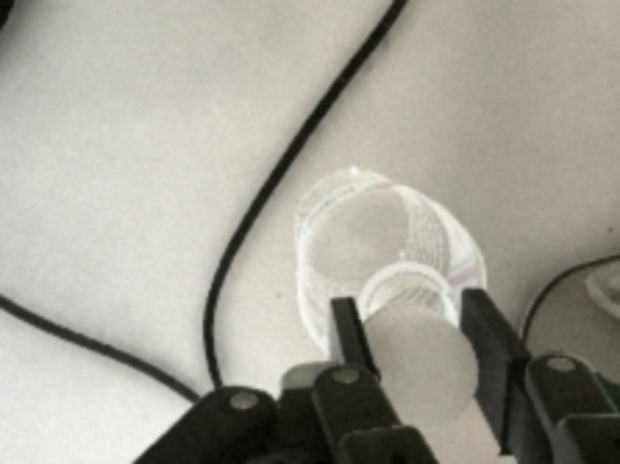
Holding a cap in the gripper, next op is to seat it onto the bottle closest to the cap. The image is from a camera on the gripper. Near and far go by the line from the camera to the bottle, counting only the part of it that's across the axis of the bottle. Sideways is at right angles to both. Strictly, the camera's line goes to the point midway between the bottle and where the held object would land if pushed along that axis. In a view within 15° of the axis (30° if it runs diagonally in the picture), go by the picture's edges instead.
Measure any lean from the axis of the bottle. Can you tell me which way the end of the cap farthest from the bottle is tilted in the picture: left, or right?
Right
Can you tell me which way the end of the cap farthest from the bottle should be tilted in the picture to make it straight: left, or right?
Left
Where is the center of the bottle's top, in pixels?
(417, 327)
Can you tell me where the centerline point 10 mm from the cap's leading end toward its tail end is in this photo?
(413, 366)
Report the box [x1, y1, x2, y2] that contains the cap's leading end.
[350, 301, 459, 409]
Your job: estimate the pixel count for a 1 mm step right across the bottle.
3.8
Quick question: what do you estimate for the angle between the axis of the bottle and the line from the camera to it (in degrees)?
20
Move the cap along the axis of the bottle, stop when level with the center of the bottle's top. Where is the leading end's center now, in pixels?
(397, 340)
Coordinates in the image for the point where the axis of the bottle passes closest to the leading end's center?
(426, 341)
